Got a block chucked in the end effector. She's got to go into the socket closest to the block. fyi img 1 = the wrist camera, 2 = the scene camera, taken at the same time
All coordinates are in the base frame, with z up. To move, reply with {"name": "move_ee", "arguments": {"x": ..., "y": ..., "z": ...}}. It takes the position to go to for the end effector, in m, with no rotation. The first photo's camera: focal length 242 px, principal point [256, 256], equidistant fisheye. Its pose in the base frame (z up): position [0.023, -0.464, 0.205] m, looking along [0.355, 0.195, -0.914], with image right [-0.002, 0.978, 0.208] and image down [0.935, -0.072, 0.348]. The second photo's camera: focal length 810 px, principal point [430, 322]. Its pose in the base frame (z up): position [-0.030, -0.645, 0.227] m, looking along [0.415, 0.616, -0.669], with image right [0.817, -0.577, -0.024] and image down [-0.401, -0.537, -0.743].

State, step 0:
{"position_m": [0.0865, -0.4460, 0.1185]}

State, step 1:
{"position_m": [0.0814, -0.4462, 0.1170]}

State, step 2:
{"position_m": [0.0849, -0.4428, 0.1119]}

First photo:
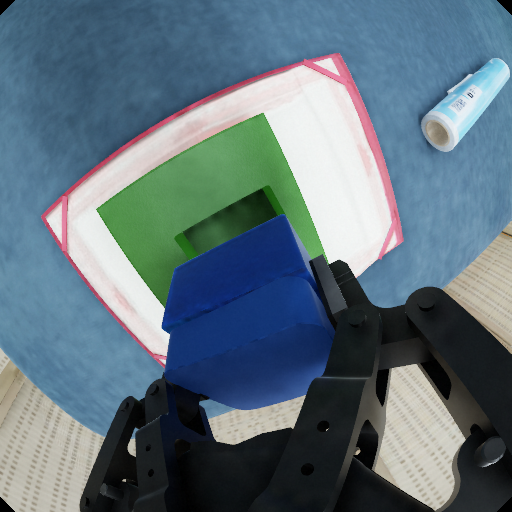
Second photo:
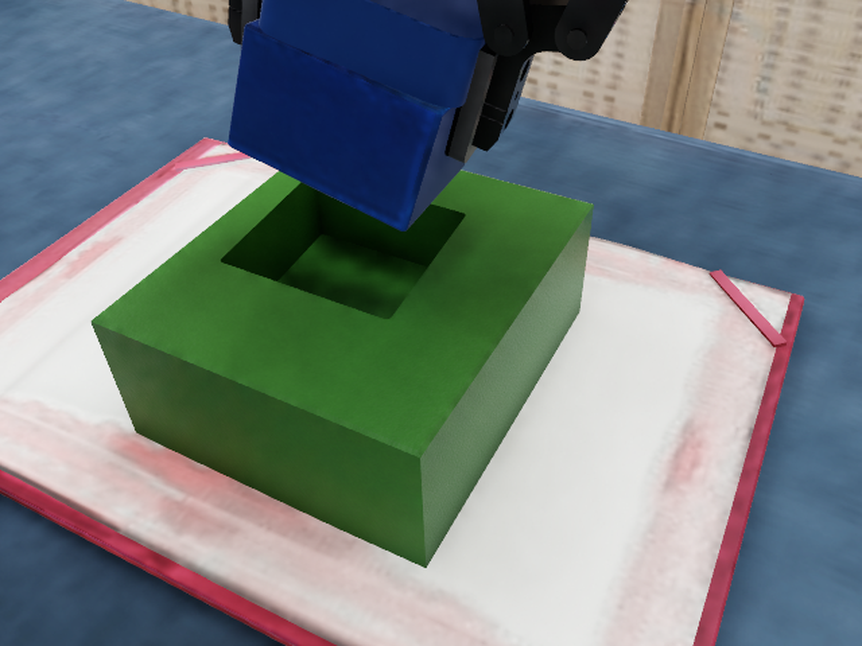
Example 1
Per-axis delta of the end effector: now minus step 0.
[-0.0016, 0.0032, -0.0066]

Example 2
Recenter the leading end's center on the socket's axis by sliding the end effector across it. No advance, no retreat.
{"name": "move_ee", "arguments": {"x": 0.0795, "y": -0.4424, "z": 0.1119}}

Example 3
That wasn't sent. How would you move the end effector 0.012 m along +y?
{"name": "move_ee", "arguments": {"x": 0.0849, "y": -0.4308, "z": 0.1119}}
